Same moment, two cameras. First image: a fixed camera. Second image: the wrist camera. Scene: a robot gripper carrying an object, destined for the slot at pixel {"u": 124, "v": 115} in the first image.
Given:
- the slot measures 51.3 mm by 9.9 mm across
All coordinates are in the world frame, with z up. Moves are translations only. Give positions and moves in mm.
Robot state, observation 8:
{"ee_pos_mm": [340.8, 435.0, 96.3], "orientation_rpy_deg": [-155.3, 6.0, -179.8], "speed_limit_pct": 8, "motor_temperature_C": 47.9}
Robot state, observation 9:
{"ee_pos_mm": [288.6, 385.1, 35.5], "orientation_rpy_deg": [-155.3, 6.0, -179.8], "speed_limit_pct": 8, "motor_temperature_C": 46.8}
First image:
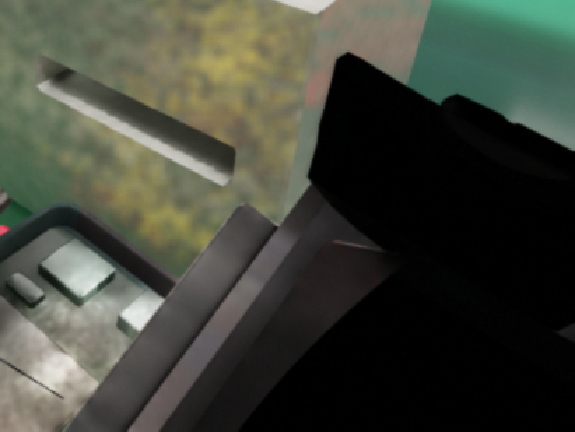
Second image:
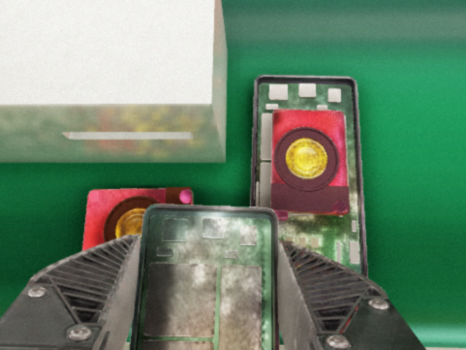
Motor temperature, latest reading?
46.8 C
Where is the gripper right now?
[288.6, 385.1, 35.5]
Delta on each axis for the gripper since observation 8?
[-52.2, -49.9, -60.8]
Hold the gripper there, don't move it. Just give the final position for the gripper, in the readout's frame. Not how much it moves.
[288.6, 385.1, 35.5]
